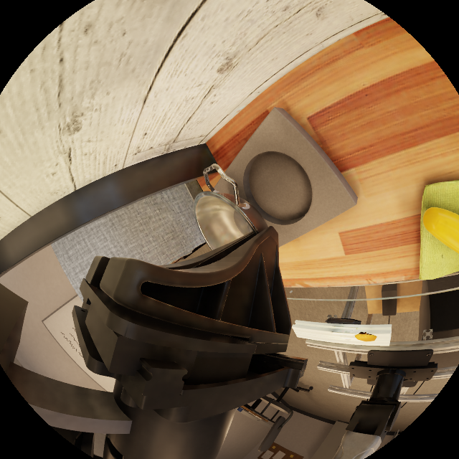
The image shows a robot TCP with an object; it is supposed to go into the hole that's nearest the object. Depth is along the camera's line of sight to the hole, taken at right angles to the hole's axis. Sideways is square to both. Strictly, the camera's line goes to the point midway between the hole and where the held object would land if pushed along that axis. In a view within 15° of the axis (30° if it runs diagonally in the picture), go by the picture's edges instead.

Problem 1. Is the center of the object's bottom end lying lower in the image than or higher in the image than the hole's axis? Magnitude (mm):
Lower, 10.7 mm
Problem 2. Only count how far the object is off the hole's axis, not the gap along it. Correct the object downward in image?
No
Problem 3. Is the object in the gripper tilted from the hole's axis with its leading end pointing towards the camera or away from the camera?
Towards
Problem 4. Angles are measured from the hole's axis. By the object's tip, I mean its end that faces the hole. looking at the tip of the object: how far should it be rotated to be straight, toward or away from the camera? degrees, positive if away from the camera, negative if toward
+10°
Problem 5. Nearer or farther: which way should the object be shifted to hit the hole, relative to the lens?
Nearer
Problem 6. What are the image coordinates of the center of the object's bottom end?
(247, 224)
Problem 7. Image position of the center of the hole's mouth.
(274, 190)
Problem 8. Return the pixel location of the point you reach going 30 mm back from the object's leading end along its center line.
(225, 241)
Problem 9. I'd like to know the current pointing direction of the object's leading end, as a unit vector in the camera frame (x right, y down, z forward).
[0.71, -0.53, 0.47]
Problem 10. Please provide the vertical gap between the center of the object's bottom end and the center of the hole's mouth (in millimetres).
32.5 mm
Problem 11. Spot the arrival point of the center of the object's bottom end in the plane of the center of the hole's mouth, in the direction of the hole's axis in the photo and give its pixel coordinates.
(264, 210)
